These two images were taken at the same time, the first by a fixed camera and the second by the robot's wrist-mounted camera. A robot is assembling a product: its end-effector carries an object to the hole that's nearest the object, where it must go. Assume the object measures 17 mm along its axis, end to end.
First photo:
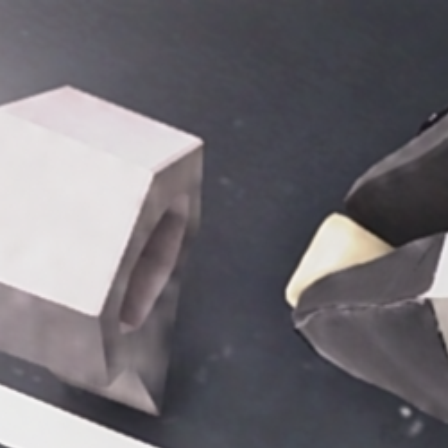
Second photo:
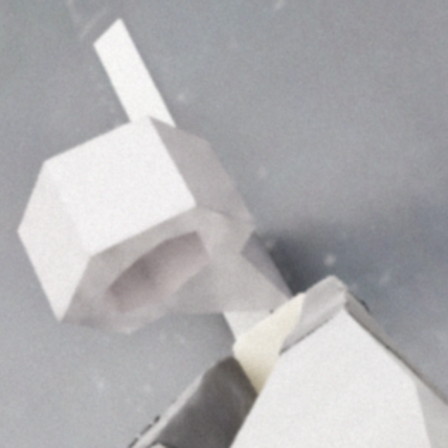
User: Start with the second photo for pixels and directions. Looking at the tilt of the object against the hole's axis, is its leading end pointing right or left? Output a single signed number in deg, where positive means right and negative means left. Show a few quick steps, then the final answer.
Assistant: Leading end at (273, 315)
10 mm back along its center line: (309, 375)
If it were straight, that would be at (305, 373)
The difference has a component of 3.1 px right
At about 7.13 px/mm, that's 3.1 / 7.13 = 0.4 mm
Its back end leans asin(0.4 / 10) = 2° that way, so its leading end points left
=> -2
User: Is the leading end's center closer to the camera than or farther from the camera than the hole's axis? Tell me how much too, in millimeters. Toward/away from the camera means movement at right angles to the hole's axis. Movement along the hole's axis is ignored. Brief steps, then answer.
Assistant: The second photo: leading end at (273, 315), hole at (159, 273)
The first photo: leading end at (307, 253), hole at (156, 264)
Let g be the gap along the axis, d the offset away from the second photo's camera, and s the offset to the right in the second photo
s ≈ 11.8 mm
In the second photo it looks 12.8 mm out along the axis: 0.89 g + 0.45 d - 0.02 s = 12.8
In the first photo it looks -8.7 mm across the axis (down is positive): 0.85 d - 0.53 s = -8.7
Solving: g = 16.1 mm, d = -2.9 mm
=> 2.9 mm closer
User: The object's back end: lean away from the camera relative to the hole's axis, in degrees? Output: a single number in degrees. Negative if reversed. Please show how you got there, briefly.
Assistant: If it were straight, the object would be seen about 67° from end-on
It's seen about 81° from end-on
Its back end leans 81 - 67 = 14° farther from the camera, so its leading end points closer to the camera
=> 14
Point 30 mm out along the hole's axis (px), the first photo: (382, 350)
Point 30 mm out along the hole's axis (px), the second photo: (247, 444)
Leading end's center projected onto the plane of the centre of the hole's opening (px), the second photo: (224, 228)
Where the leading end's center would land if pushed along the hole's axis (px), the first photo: (194, 209)
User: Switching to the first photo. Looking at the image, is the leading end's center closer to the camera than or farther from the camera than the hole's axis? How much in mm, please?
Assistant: 8.8 mm farther
